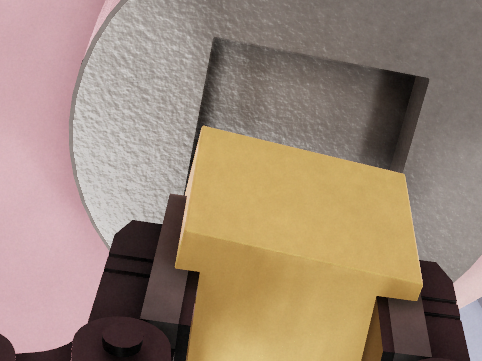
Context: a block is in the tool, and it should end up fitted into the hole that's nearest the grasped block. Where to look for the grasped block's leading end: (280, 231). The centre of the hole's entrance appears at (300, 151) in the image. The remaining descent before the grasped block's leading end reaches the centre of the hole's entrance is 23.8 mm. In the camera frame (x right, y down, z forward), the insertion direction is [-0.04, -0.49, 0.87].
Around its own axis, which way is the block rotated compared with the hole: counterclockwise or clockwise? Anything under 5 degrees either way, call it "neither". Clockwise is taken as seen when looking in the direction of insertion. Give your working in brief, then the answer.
Across its leading end, its midline runs from (181, 209) to (376, 254)
Matched to the hole, that would run from (180, 213) to (378, 249)
So it's rolled about 3° clockwise
Final answer: neither
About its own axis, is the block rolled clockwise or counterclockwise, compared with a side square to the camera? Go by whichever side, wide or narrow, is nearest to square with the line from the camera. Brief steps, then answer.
Across its leading end, its midline runs from (181, 209) to (376, 254)
Square to the camera, that would run from (179, 228) to (380, 234)
So it's rolled about 13° clockwise
Final answer: clockwise
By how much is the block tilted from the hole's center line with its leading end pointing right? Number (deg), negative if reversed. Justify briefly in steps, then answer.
Leading end at (280, 231)
30 mm back along its center line: (276, 336)
If it were straight, that would be at (283, 332)
The difference has a component of 6.9 px left
At about 6.8 px/mm, that's 6.9 / 6.8 = 1.0 mm
Its back end leans asin(1.0 / 30) = 2° that way, so its leading end points right
Final answer: 2
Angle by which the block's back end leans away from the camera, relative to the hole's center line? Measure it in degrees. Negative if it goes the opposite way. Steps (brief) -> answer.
If it were straight, the block would be seen about 30° from end-on
It's seen about 31° from end-on
Its back end leans 31 - 30 = 1° away from the camera, so its leading end points toward the camera
Final answer: 1
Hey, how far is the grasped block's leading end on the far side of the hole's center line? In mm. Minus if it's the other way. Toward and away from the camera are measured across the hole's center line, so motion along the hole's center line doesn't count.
3.4
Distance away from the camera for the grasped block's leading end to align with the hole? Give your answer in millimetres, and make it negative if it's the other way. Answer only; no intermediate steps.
-3.4
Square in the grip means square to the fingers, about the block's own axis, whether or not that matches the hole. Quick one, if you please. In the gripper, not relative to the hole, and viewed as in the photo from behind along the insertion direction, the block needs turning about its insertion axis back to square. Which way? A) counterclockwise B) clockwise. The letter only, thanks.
A
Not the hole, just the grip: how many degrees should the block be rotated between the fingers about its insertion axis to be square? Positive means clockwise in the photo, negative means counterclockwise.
-6°
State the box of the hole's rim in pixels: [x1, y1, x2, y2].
[178, 36, 430, 254]
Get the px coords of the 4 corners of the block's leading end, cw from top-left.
(202, 124), (405, 173), (350, 328), (161, 286)
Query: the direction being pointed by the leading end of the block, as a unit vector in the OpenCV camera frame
[0.00, -0.51, 0.86]
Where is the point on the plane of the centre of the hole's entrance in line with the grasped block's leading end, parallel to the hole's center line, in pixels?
(278, 169)
